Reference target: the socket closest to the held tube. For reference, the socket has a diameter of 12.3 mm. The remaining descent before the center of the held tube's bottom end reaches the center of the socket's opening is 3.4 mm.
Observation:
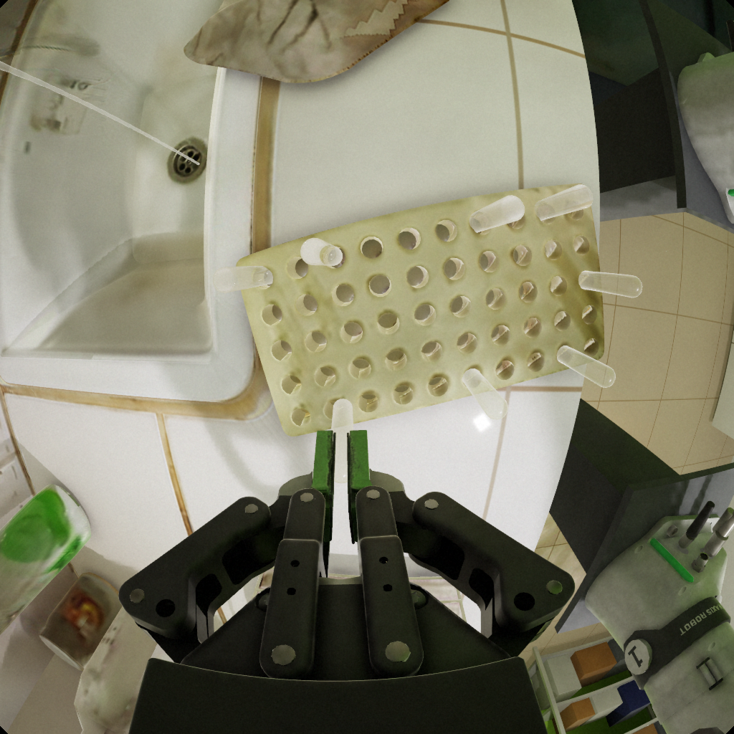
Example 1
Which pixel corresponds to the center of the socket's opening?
[334, 410]

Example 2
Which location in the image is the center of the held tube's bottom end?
[342, 407]

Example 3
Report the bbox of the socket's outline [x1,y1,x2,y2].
[323, 400, 344, 419]

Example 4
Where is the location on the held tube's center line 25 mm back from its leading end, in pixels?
[342, 426]

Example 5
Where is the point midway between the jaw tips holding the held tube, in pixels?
[341, 451]

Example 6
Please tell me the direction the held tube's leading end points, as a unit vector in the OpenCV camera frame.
[-0.05, -0.29, 0.96]

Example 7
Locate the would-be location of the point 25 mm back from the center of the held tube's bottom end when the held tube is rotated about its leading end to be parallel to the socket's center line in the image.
[338, 425]

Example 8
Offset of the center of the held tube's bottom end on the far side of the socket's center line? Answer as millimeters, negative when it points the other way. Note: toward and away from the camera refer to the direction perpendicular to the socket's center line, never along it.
-4.8

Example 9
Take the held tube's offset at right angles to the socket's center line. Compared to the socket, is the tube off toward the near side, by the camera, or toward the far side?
Toward the near side, 4.8 mm.

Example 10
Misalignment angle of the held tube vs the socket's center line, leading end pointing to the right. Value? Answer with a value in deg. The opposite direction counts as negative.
-4

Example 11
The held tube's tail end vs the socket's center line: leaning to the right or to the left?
right
